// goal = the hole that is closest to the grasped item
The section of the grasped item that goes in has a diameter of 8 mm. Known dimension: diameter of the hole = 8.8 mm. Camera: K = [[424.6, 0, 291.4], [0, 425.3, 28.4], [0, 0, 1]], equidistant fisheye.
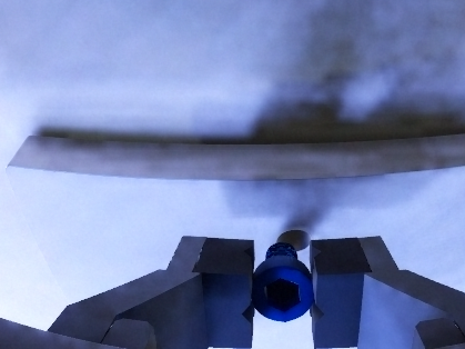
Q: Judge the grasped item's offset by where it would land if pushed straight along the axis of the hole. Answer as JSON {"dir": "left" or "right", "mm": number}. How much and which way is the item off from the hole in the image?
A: {"dir": "left", "mm": 3.7}
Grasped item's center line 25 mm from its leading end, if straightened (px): [289, 339]
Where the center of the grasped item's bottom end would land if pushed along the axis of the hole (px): [280, 245]
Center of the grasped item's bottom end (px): [281, 256]
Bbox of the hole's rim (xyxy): [277, 230, 311, 251]

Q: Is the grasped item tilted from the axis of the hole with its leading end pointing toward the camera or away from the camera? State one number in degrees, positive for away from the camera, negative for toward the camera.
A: 35

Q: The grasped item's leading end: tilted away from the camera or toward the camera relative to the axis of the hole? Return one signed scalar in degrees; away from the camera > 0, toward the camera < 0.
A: 35
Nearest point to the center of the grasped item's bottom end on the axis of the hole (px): [295, 251]
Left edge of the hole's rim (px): [277, 243]
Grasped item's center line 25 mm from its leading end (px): [282, 289]
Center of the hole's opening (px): [294, 241]
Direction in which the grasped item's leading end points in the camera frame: [-0.03, 0.24, 0.97]

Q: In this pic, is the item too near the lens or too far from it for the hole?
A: Too far

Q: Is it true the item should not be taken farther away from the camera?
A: Yes
